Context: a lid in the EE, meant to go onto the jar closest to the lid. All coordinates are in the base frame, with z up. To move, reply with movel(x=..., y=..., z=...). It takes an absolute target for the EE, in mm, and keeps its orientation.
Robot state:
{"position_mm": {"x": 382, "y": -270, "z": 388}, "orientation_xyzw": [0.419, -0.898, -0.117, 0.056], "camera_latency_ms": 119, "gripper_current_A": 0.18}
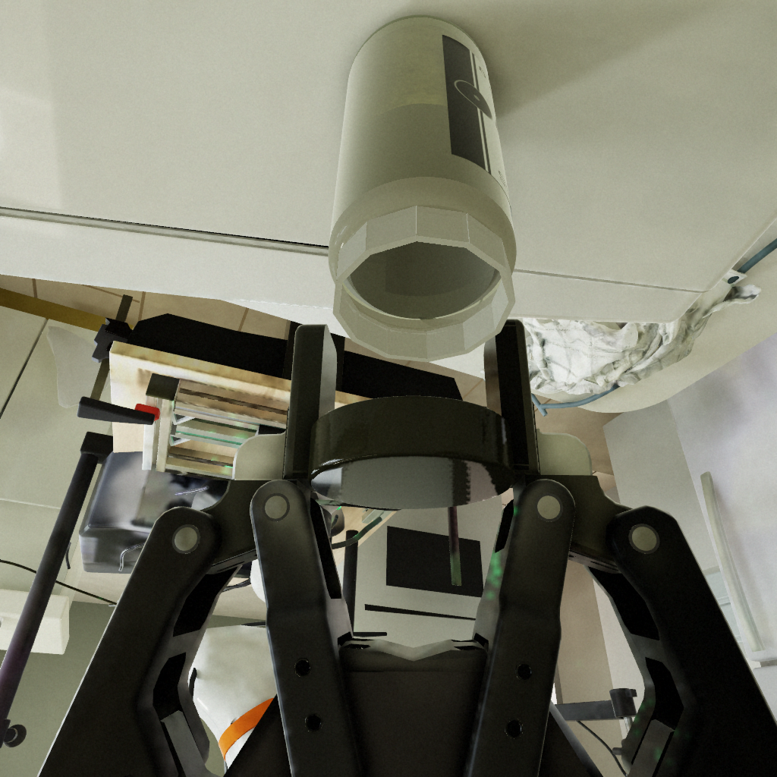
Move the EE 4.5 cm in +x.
movel(x=427, y=-270, z=388)

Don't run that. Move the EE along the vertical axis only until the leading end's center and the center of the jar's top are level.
movel(x=382, y=-270, z=369)
